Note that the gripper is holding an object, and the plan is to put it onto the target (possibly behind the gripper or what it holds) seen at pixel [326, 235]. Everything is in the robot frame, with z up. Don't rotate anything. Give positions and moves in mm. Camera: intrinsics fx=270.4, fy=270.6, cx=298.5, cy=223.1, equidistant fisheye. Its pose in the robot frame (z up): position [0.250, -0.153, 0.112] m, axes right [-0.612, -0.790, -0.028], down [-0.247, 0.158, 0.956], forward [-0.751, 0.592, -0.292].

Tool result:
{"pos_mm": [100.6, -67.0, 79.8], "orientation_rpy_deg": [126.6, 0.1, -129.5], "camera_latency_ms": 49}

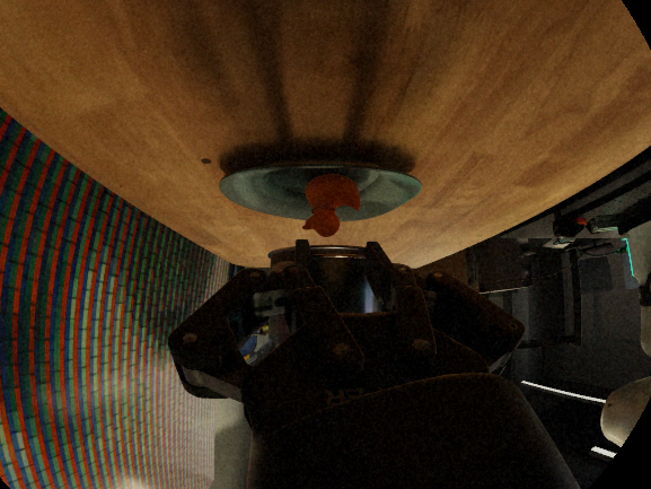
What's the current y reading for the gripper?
-67.0
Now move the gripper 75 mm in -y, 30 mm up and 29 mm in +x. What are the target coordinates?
[129.6, -142.0, 109.8]
